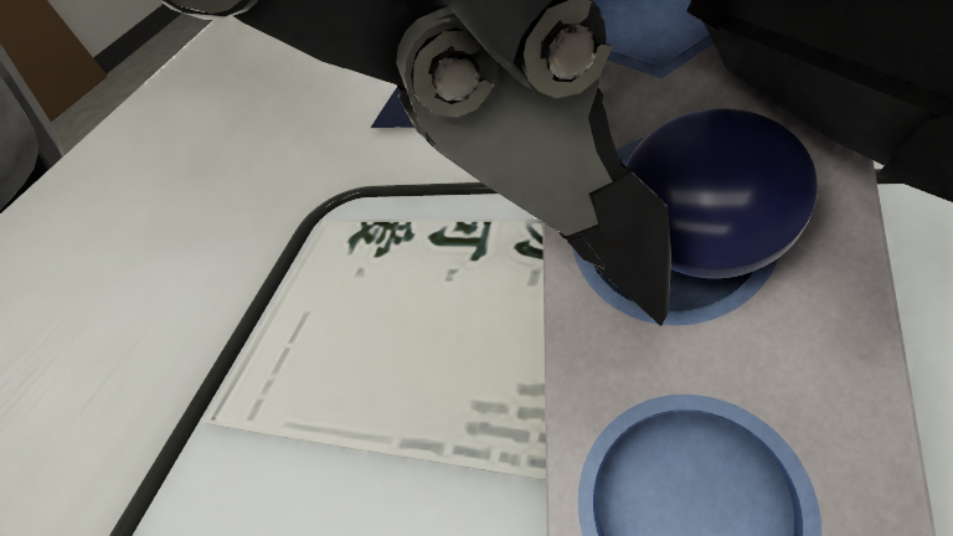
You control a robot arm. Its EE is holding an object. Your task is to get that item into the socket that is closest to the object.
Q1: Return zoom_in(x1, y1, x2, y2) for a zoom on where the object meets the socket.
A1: zoom_in(440, 0, 950, 510)
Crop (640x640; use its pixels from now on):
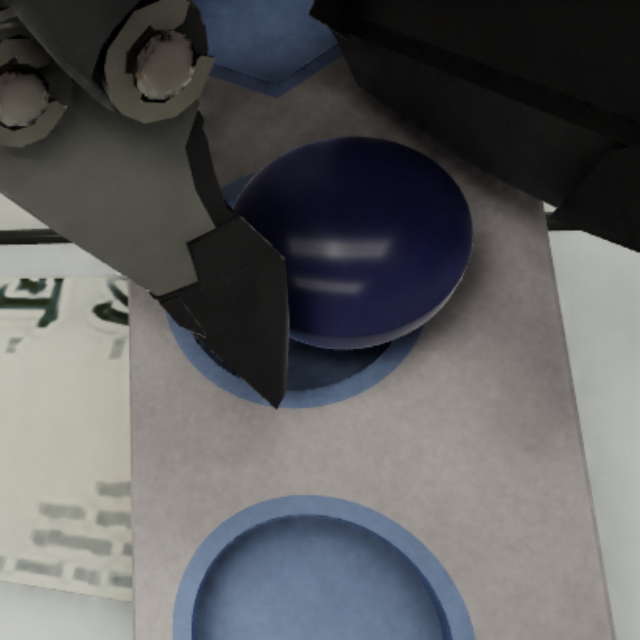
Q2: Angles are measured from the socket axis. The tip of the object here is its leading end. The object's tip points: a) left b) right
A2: b
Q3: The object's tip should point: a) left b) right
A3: a
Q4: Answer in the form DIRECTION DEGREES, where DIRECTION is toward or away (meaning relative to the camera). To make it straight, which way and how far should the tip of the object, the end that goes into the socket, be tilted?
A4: away 8
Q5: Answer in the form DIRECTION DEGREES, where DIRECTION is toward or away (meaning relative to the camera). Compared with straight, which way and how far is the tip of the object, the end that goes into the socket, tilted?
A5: toward 8
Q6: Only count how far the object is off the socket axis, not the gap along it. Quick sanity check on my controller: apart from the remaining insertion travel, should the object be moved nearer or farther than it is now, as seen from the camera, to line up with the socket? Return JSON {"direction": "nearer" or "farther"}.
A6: {"direction": "nearer"}
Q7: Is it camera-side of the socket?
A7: No.
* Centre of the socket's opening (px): (290, 282)
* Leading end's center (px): (341, 254)
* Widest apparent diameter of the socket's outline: 231 px
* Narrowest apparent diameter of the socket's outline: 208 px
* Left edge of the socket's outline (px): (181, 272)
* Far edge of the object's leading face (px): (352, 165)
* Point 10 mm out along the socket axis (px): (291, 259)
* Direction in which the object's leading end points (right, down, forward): [0.30, 0.38, 0.87]
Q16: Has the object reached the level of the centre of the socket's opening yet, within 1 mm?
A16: No
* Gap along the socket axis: 0.6 cm
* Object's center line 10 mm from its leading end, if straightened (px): (347, 227)
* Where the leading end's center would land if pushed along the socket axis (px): (338, 269)
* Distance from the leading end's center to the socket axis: 0.7 cm
